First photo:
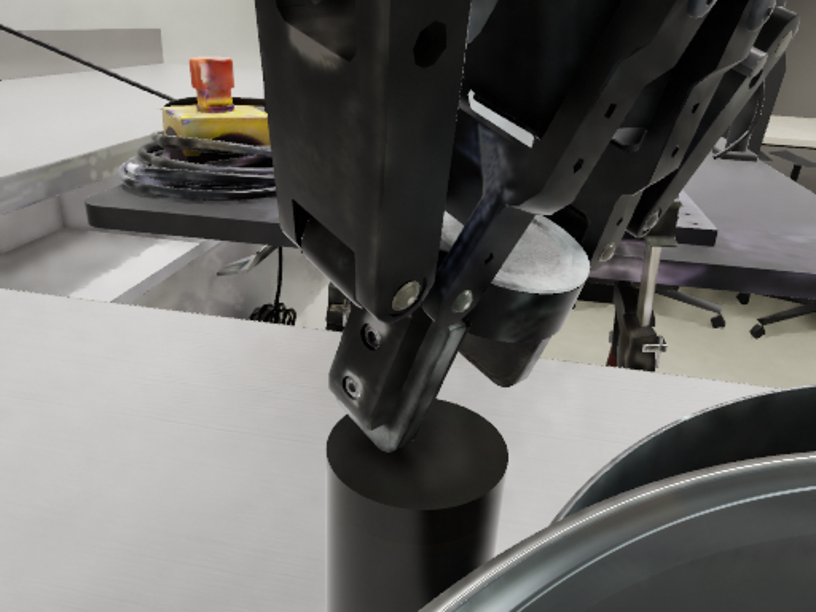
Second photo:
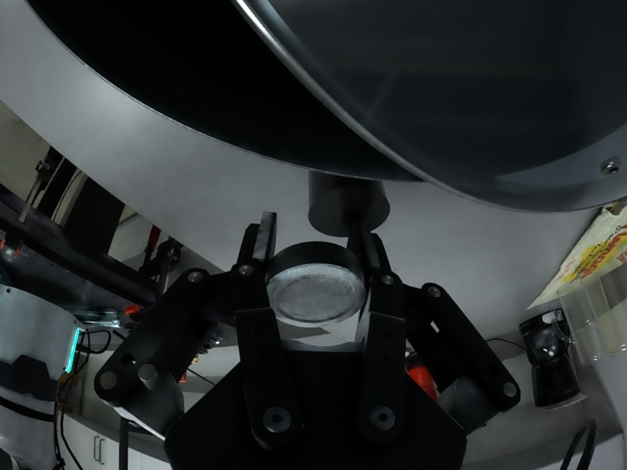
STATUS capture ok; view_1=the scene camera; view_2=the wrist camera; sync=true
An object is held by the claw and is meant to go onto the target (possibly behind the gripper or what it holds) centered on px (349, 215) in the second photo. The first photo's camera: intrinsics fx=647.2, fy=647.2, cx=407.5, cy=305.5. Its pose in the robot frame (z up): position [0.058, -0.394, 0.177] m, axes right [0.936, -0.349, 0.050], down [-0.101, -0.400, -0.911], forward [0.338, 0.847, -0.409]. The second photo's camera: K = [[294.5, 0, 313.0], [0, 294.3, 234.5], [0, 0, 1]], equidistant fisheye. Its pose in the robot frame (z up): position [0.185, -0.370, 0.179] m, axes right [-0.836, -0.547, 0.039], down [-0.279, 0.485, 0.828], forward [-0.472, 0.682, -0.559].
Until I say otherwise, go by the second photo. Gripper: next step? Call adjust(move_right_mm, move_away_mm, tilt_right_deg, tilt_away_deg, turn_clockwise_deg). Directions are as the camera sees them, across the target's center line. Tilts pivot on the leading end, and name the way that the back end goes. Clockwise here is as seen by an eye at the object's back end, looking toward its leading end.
adjust(18.7, 3.3, -1, 15, 0)
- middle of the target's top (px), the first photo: [416, 445]
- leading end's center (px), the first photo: [479, 284]
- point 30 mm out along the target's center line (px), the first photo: [424, 323]
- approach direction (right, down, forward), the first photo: [-0.05, 0.91, 0.41]
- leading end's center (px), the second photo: [313, 276]
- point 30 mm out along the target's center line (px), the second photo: [356, 269]
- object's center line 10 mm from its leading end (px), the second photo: [314, 295]
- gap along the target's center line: 33.4 mm
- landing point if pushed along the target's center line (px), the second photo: [311, 214]
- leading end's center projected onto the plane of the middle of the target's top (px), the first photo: [466, 411]
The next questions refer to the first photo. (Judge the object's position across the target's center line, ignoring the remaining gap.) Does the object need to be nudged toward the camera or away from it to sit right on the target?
Toward it
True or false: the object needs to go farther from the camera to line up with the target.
False
